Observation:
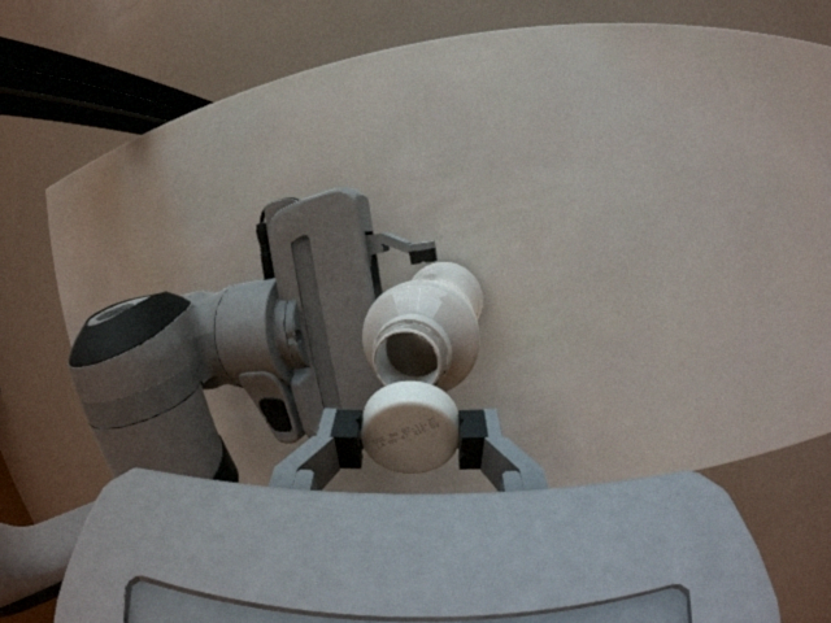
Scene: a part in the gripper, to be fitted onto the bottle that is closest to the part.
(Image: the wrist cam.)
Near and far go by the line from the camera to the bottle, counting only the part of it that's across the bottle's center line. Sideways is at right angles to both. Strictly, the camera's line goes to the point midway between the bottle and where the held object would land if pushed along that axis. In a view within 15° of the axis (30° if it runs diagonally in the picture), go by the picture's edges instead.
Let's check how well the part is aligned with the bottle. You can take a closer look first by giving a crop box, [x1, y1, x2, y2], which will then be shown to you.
[350, 280, 600, 530]
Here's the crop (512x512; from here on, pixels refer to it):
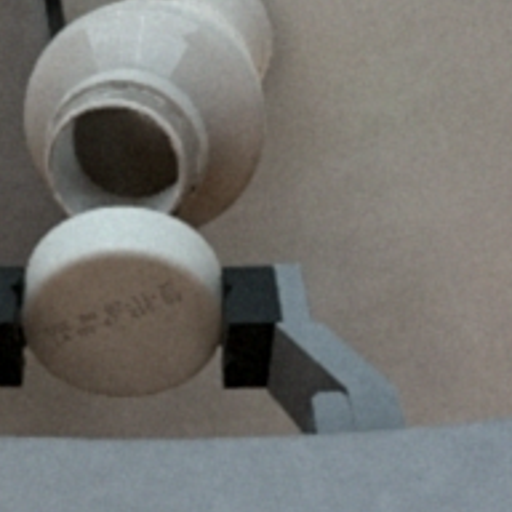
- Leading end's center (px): (124, 287)
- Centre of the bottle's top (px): (114, 171)
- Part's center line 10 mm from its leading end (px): (122, 320)
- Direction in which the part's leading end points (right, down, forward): [0.01, -0.40, 0.92]
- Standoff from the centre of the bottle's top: 33.0 mm
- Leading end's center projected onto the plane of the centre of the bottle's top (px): (149, 225)
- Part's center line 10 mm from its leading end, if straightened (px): (114, 310)
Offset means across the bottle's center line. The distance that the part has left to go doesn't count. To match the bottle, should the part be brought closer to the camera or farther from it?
Closer
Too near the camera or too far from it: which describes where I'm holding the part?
Too far from it.
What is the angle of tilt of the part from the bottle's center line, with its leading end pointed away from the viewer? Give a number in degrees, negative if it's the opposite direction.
-7
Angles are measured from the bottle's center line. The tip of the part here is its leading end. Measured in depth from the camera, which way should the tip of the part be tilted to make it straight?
Away from the camera
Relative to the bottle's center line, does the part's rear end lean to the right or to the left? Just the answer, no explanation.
Right
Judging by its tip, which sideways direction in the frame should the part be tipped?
Right
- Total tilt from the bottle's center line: 15°
